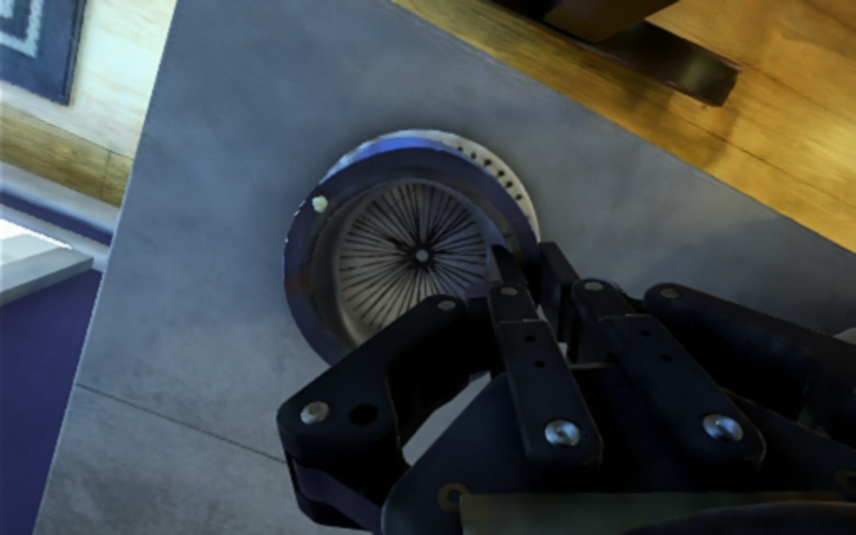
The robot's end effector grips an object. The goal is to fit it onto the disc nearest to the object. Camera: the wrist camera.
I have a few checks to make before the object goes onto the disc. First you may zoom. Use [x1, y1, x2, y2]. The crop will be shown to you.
[200, 0, 710, 510]
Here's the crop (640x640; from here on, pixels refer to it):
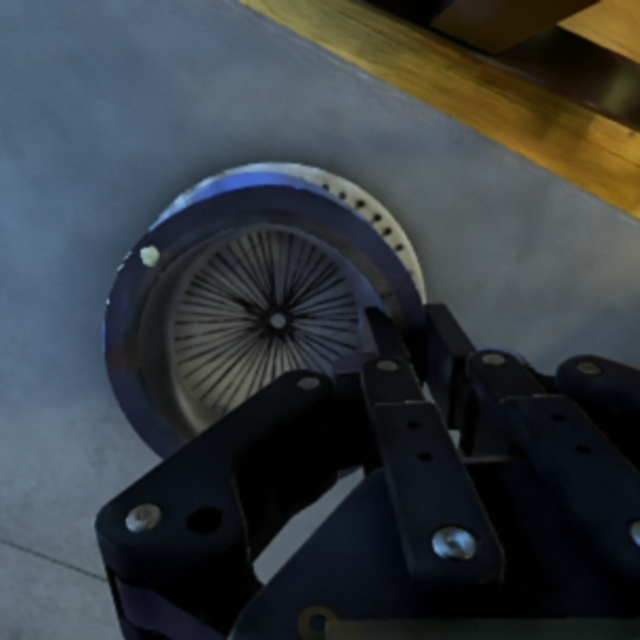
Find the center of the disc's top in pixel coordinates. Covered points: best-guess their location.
[276, 320]
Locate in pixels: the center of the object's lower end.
[267, 325]
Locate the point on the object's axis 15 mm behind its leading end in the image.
[264, 340]
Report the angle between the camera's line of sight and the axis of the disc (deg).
16
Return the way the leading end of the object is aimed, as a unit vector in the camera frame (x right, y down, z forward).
[0.02, -0.34, 0.94]
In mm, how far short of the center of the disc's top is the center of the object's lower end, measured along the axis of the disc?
Hard to tell at this size: probably 0 to 12 mm. A closer look would settle it.
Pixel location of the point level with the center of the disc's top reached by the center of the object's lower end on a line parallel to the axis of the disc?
[268, 318]
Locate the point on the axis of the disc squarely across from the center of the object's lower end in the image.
[275, 327]
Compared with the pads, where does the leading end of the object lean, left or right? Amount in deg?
0 degrees
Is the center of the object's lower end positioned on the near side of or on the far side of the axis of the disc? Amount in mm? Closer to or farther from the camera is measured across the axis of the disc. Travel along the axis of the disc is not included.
0.3 mm to the near side
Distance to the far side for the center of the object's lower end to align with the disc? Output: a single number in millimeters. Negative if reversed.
0.3
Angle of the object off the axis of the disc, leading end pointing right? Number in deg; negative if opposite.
1
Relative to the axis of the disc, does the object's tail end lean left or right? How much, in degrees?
1 degree left
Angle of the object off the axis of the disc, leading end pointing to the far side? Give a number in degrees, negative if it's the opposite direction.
-2
